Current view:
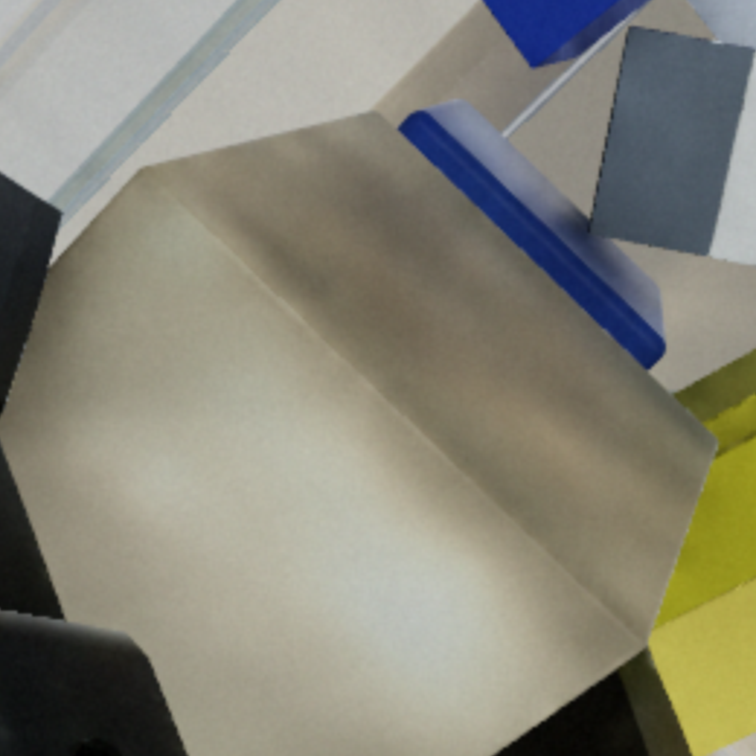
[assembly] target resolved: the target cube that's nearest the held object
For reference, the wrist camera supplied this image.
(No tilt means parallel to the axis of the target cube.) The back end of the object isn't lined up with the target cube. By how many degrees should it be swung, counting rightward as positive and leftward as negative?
+9°

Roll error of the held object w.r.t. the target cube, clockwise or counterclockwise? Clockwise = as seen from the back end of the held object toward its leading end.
Clockwise

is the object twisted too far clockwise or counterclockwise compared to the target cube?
clockwise

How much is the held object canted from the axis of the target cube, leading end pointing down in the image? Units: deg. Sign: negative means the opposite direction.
-4

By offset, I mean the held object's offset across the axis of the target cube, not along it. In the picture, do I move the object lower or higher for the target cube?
Move it lower in the picture.

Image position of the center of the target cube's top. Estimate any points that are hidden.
[428, 353]

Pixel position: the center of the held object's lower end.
[377, 426]

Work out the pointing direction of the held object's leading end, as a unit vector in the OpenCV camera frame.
[0.25, -0.32, 0.91]

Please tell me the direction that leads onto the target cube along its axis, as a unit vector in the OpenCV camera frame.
[0.10, -0.26, 0.96]

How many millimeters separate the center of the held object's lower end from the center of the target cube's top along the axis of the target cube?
Unclear from nearly end-on: about 43 to 66 mm. A side view would help.

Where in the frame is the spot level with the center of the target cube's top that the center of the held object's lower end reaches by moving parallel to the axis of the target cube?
[436, 339]

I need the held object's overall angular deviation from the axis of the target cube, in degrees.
10 deg
